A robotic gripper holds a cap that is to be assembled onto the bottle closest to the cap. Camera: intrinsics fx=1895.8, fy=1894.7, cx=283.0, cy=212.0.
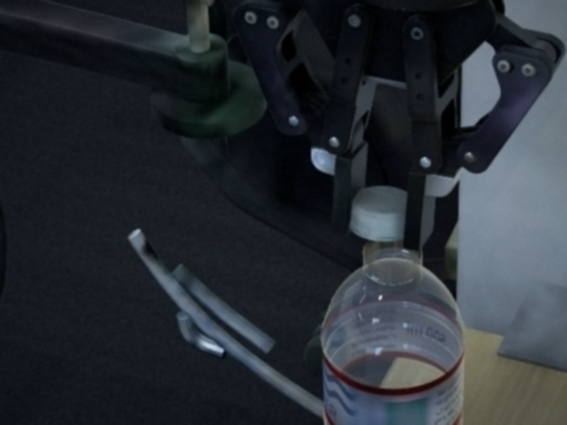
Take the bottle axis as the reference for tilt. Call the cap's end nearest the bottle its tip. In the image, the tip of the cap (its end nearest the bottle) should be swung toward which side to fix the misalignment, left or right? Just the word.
right

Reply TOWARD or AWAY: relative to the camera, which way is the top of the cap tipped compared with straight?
AWAY

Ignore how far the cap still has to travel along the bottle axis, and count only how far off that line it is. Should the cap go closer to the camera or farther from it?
Closer

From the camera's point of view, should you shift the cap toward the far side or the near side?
The near side
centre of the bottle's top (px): (392, 250)
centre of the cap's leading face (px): (382, 225)
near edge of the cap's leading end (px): (382, 242)
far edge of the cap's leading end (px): (382, 208)
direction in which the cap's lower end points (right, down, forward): [-0.03, 0.88, 0.48]
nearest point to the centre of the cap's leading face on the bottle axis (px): (392, 231)
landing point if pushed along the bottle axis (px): (382, 243)
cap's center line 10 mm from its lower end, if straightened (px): (382, 206)
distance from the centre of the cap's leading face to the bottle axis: 0.64 cm
